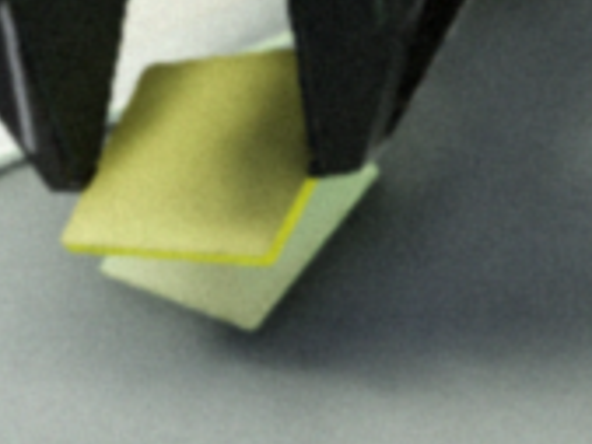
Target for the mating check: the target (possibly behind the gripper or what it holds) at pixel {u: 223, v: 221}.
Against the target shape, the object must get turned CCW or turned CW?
CW

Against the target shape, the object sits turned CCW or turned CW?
CCW

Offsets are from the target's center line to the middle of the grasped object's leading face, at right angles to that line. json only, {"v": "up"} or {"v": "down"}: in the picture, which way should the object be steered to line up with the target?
{"v": "up"}

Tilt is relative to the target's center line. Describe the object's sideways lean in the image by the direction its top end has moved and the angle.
Left, 5°

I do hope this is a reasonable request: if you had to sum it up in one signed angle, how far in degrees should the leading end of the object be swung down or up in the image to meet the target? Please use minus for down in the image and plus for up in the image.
+8°

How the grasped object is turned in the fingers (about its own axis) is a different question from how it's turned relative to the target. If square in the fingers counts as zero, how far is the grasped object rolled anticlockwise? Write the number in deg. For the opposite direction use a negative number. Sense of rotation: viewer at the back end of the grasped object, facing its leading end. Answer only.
-2

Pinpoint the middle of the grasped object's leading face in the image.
(208, 163)

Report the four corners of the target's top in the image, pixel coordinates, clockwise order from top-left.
(198, 122), (379, 162), (250, 327), (96, 269)

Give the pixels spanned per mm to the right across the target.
7.8

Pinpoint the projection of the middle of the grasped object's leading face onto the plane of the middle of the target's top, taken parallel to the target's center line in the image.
(260, 243)
